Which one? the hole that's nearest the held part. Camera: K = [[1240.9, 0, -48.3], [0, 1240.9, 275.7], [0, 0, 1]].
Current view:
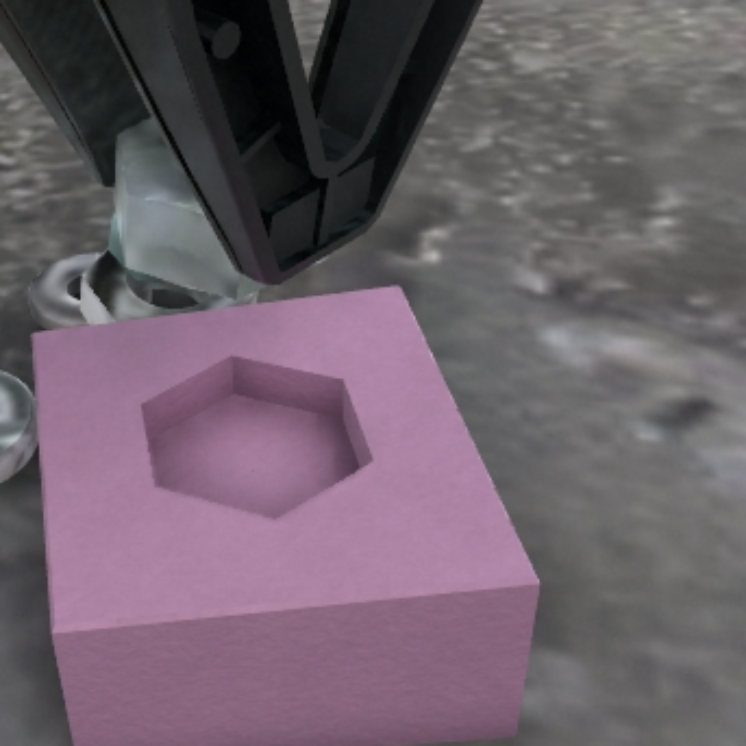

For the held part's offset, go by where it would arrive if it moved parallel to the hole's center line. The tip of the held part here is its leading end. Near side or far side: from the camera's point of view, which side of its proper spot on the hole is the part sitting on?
Far side
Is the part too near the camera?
No
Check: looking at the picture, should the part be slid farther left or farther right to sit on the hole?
Farther right
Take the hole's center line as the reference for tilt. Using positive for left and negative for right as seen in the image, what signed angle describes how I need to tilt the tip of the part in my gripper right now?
-7°
